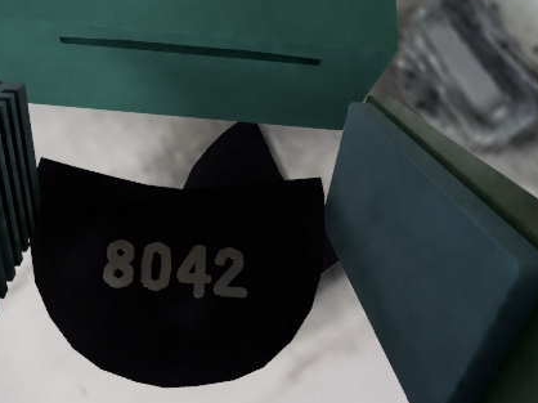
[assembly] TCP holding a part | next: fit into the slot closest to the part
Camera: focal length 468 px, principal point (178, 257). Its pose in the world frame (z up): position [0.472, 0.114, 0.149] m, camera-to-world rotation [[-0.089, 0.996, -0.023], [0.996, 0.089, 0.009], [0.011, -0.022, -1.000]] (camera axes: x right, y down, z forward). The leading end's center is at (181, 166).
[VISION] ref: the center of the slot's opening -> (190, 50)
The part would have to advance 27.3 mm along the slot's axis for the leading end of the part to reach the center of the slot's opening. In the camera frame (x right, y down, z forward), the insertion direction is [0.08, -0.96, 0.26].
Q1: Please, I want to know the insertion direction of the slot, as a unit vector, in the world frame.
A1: [-0.97, 0.00, -0.24]

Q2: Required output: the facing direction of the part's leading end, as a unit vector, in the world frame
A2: [-0.97, 0.00, -0.26]

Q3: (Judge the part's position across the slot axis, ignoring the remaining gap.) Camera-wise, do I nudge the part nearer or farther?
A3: farther

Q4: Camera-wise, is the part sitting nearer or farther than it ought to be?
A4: nearer

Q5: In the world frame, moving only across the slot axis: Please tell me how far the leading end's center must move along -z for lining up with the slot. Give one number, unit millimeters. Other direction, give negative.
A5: 1.9

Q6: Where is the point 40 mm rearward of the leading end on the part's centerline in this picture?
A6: (162, 386)

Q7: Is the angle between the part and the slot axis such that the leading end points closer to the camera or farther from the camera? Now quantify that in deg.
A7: farther, 1.1°

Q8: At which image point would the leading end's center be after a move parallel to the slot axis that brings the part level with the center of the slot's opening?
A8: (192, 43)

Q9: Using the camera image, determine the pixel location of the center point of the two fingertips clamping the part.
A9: (182, 160)

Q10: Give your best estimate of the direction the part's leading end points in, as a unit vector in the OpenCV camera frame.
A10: [0.08, -0.96, 0.28]

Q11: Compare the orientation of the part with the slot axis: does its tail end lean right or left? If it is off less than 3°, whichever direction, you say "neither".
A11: neither
